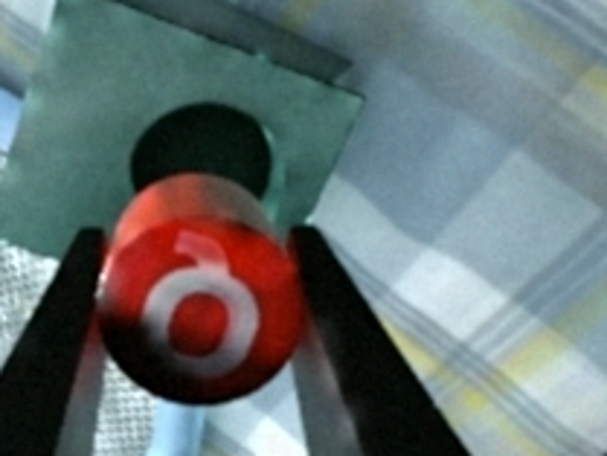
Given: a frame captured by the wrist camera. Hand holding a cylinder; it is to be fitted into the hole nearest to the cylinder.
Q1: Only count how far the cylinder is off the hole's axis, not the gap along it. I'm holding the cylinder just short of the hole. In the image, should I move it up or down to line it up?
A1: up

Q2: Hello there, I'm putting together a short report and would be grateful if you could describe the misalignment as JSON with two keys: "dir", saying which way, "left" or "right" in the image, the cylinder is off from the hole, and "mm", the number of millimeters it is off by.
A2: {"dir": "left", "mm": 2.7}
